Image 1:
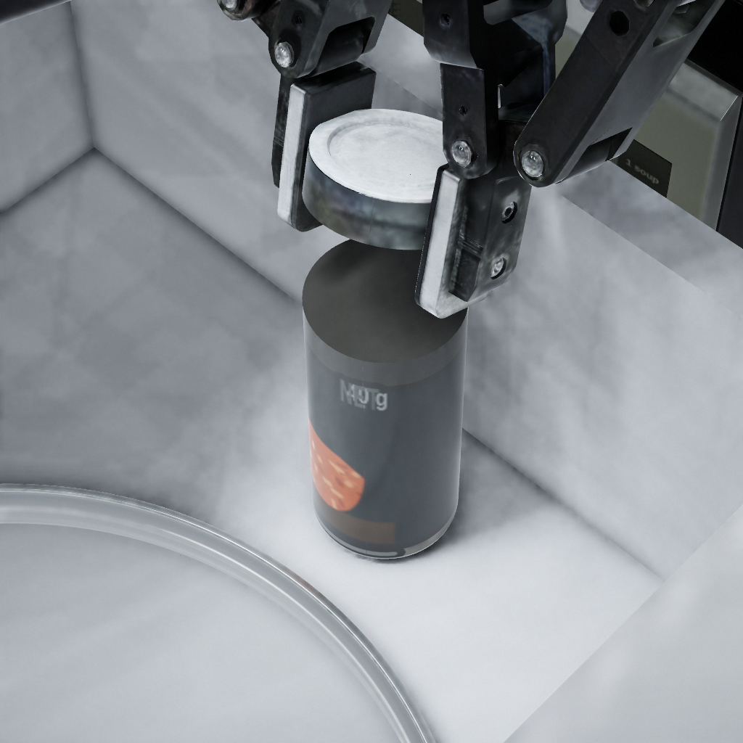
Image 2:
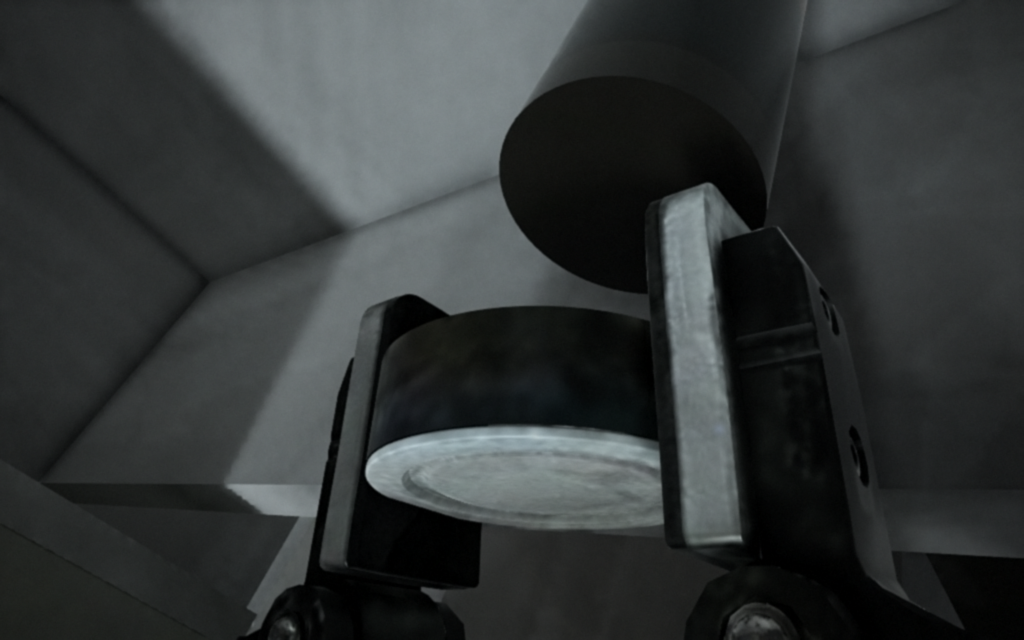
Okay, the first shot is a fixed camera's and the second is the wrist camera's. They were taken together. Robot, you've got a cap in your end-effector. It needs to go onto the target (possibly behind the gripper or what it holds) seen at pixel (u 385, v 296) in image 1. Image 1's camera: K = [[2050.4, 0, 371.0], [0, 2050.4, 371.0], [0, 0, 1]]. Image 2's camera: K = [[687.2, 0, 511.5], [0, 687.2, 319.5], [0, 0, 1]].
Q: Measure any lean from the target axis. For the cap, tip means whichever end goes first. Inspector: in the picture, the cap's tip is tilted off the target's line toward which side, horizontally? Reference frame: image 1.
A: Left

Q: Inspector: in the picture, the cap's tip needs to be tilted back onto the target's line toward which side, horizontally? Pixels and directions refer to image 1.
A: Right

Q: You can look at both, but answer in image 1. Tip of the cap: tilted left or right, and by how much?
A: Left by 8°

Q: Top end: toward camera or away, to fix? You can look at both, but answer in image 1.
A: toward

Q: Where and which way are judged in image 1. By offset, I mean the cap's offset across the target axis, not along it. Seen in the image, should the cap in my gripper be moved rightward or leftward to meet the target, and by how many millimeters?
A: Leftward, 1 mm

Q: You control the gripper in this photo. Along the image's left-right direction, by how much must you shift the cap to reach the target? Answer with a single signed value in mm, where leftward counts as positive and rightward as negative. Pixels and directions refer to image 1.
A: +1 mm

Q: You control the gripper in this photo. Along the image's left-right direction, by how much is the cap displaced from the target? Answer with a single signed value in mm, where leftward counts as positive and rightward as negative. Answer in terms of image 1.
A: -1 mm
